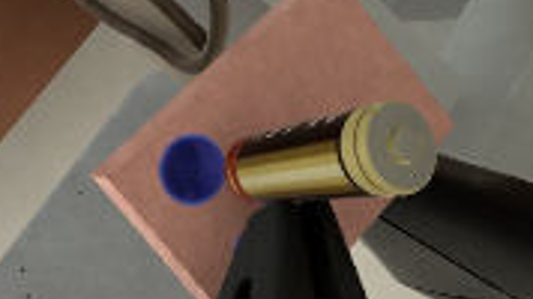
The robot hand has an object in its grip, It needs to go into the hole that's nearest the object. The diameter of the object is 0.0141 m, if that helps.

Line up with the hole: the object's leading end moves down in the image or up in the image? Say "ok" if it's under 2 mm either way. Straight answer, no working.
ok
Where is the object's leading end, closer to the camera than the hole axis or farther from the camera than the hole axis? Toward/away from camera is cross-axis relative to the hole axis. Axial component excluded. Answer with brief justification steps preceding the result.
Leading end at (252, 169), hole at (193, 169)
Gap along the axis ≈ 22.0 mm
Pushed straight in, it lands at (214, 166)
Its miss has a component of 21.3 px farther from the camera
Scale that way ≈ 3.87 px/mm
Offset = 21.3 / 3.87 = 5.5 mm
Final answer: Farther
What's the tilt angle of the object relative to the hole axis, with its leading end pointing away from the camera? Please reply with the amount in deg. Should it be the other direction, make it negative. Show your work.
If it were straight, the object would be seen about 25° from end-on
It's seen about 28° from end-on
Its rear end leans 28 - 25 = 3° farther from the camera, so its leading end points closer to the camera
Final answer: -3
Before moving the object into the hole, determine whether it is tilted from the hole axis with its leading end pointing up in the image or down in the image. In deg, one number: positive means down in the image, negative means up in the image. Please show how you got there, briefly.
Leading end at (252, 169)
50 mm back along its center line: (407, 144)
If it were straight, that would be at (395, 184)
The difference has a component of 41.6 px up in the image
At about 6.93 px/mm, that's 41.6 / 6.93 = 6.0 mm
Its rear end leans asin(6.0 / 50) = 7° that way, so its leading end points down in the image
Final answer: +7
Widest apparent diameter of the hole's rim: 65 px
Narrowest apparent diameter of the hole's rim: 59 px
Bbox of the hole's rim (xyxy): [162, 137, 222, 201]
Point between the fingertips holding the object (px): (288, 206)
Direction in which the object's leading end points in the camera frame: [-0.39, 0.28, 0.88]
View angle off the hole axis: 20°
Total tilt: 7°
